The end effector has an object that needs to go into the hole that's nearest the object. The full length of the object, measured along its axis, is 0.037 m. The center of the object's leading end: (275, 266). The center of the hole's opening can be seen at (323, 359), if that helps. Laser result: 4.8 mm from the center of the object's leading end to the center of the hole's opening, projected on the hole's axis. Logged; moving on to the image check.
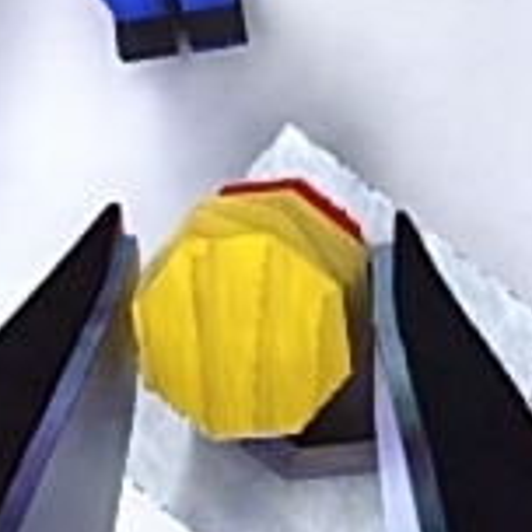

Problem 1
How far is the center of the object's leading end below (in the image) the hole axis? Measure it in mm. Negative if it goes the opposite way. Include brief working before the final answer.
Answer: Leading end at (275, 266), hole at (323, 359)
Gap along the axis ≈ 4.8 mm
Pushed straight in, it lands at (278, 267)
Its miss has a component of 91.7 px toward the top of the picture
Scale that way ≈ 7.96 px/mm
Offset = 91.7 / 7.96 = 11.5 mm
=> -11.5

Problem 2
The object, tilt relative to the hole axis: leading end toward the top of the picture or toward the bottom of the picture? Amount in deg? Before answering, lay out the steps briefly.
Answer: Leading end at (275, 266)
30 mm back along its center line: (249, 321)
If it were straight, that would be at (250, 257)
The difference has a component of 64.6 px toward the bottom of the picture
At about 10.68 px/mm, that's 64.6 / 10.68 = 6.0 mm
Its tail end leans asin(6.0 / 30) = 12° that way, so its leading end points toward the top of the picture
=> up, 12°

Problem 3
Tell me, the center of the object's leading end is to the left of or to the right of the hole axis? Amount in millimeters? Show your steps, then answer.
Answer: Leading end at (275, 266), hole at (323, 359)
Gap along the axis ≈ 4.8 mm
Pushed straight in, it lands at (278, 267)
Its miss has a component of 45.8 px to the left
Scale that way ≈ 8.2 px/mm
Offset = 45.8 / 8.2 = 5.6 mm
=> left, 5.6 mm

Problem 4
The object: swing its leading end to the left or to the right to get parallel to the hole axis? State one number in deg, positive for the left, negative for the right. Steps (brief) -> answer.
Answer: Leading end at (275, 266)
30 mm back along its center line: (249, 321)
If it were straight, that would be at (250, 257)
The difference has a component of 0.1 px to the left
At about 10.92 px/mm, that's 0.1 / 10.92 = 0.0 mm
Its tail end leans asin(0.0 / 30) = 0° that way
=> 0
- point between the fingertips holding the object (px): (261, 237)
